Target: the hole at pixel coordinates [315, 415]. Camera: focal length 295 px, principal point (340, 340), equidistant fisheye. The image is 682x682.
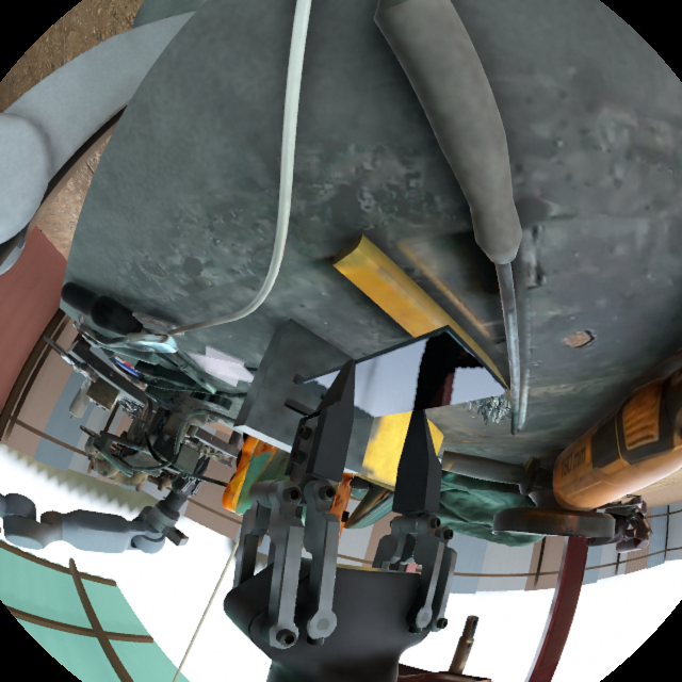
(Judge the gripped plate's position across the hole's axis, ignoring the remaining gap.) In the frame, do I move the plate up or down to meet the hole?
down

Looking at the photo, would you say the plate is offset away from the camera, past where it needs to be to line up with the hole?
No

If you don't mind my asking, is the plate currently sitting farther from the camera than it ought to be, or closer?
closer

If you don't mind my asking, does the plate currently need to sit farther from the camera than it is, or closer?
farther
